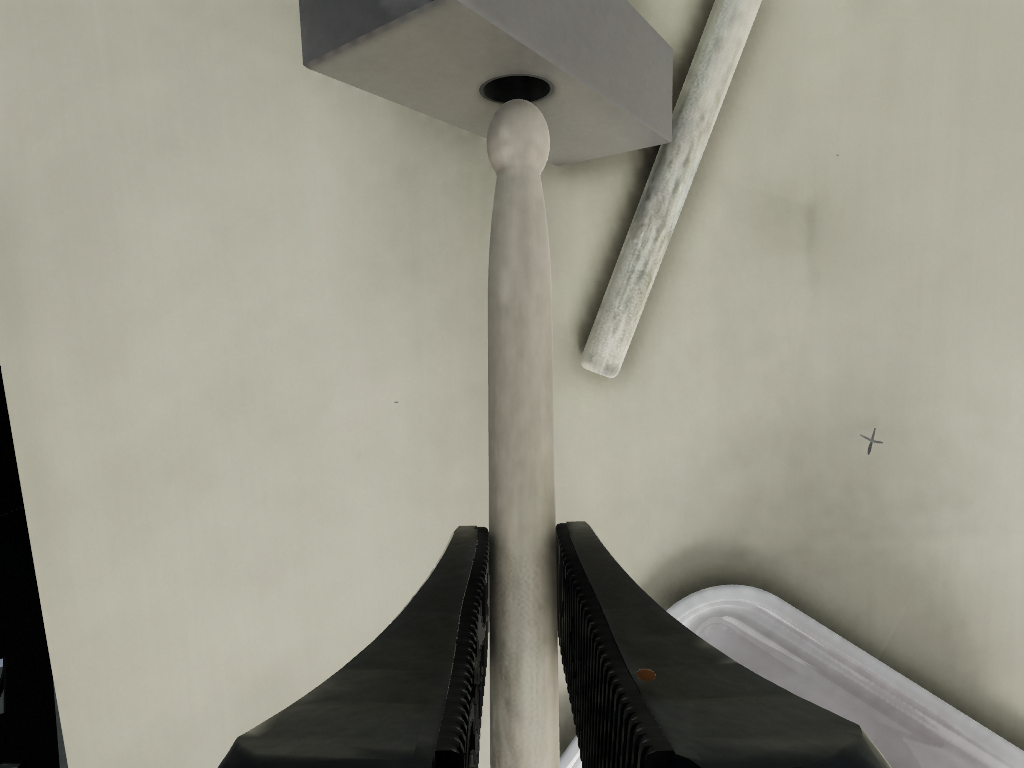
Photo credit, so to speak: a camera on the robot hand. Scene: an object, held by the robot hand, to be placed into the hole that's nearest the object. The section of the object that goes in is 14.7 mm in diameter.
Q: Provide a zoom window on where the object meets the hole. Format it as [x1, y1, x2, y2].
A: [330, 40, 640, 350]
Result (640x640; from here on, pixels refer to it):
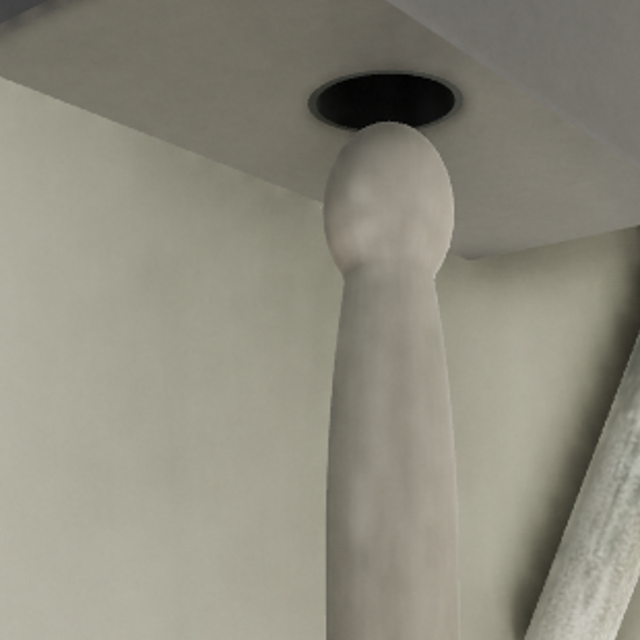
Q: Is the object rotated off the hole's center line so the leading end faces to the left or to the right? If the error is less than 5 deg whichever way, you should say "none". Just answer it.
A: none
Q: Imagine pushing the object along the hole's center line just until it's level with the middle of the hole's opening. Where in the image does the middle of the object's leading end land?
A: (387, 105)
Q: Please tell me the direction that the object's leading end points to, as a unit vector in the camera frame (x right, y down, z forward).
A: [-0.01, -1.00, 0.09]
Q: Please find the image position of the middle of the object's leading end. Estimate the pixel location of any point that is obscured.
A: (387, 130)
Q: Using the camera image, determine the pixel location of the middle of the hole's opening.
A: (385, 103)
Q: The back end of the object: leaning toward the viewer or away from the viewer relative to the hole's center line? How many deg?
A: 12.2 deg toward
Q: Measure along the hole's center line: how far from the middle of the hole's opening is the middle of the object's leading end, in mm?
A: 2.7 mm
